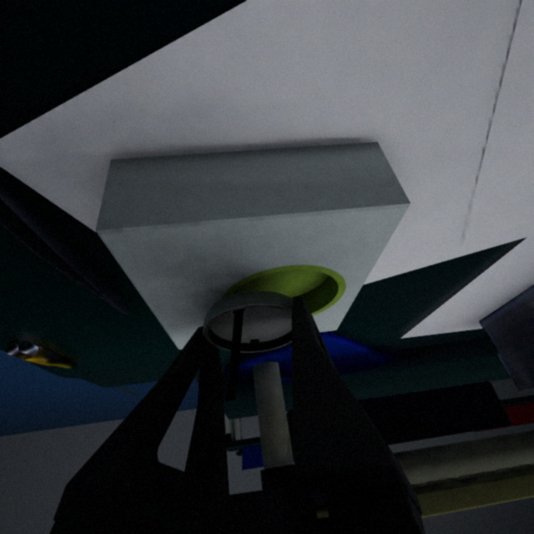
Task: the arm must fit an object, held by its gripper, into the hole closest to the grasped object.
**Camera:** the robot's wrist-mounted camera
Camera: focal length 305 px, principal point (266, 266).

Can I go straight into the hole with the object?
No. Tilt the object's tail end 2 deg to the right and 6 deg away from the viewer, pivoting on its leading end. Move the object 16 mm to the right and 2 mm toward the viewer. Then guide it straight in.
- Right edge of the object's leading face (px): (300, 309)
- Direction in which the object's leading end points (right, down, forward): [-0.09, -0.77, 0.63]
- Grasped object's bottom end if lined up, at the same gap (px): (285, 308)
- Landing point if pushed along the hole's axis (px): (252, 306)
